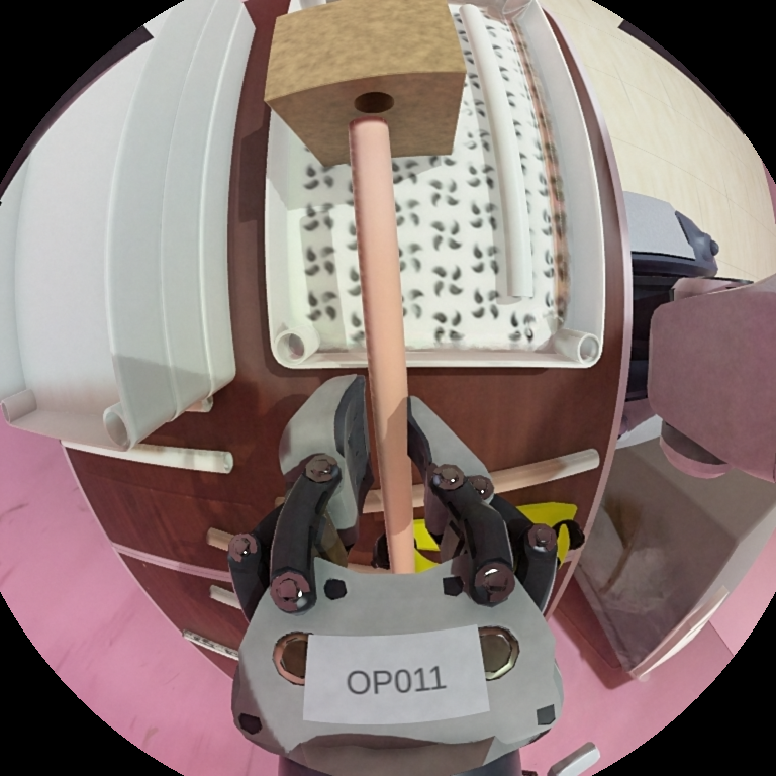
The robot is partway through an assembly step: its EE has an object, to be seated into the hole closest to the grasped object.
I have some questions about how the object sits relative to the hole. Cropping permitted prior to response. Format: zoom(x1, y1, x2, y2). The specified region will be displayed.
zoom(250, 50, 450, 250)
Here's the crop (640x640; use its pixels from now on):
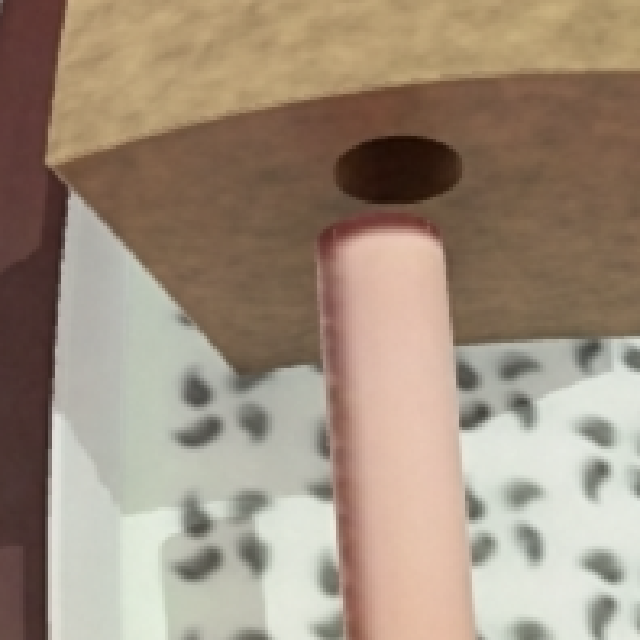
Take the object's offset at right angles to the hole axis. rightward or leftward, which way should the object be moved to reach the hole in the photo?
rightward
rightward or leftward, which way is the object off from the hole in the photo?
leftward
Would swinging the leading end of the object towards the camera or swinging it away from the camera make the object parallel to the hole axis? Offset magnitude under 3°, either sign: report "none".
Away
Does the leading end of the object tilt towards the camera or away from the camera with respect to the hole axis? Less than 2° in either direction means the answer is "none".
Towards
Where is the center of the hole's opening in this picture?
(398, 171)
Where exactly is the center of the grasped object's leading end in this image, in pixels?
(378, 241)
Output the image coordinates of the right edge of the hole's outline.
(464, 169)
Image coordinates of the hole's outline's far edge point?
(399, 204)
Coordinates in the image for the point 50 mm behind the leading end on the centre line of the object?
(407, 608)
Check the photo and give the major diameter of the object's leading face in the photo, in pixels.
127 px
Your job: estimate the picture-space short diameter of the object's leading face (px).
54 px
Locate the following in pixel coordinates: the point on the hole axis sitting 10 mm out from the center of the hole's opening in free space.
(402, 228)
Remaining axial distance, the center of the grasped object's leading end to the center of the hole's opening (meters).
0.012 m
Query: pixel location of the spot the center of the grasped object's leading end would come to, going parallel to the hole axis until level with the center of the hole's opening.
(374, 174)
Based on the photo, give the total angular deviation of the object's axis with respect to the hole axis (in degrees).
5°
